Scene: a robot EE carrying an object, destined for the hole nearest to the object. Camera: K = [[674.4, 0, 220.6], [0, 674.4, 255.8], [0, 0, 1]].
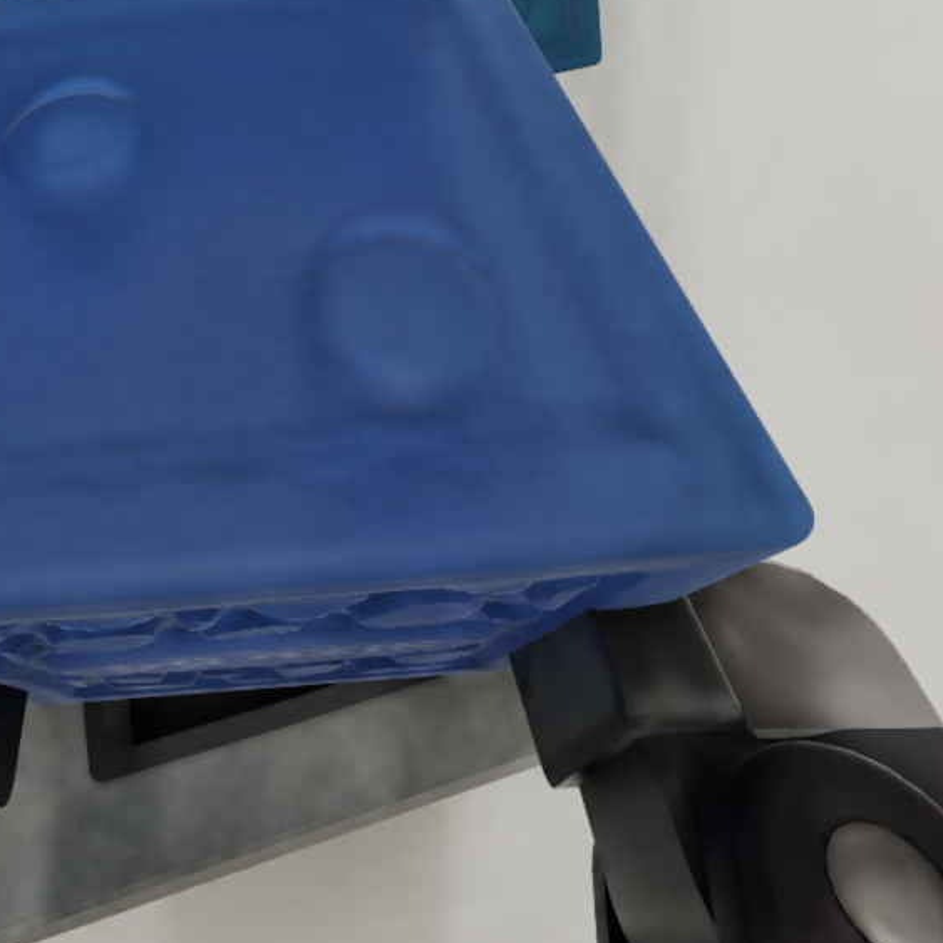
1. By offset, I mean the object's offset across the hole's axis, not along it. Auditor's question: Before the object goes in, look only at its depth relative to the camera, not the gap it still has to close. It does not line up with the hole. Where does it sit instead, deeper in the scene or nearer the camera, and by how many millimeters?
Nearer the camera, 4.5 mm
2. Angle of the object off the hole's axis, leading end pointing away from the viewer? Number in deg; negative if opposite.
6
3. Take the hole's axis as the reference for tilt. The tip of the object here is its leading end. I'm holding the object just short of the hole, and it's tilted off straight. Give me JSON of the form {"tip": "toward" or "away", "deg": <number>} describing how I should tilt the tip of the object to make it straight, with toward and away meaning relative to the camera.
{"tip": "toward", "deg": 6}
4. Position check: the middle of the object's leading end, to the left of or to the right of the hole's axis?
right
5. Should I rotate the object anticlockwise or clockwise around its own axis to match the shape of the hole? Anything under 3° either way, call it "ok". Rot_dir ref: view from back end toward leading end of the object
anticlockwise
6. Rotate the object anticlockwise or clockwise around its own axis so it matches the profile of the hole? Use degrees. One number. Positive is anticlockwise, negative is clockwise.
11
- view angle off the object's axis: 22°
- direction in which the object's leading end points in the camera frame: [0.08, 0.61, 0.79]
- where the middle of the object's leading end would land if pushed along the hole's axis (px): [264, 535]
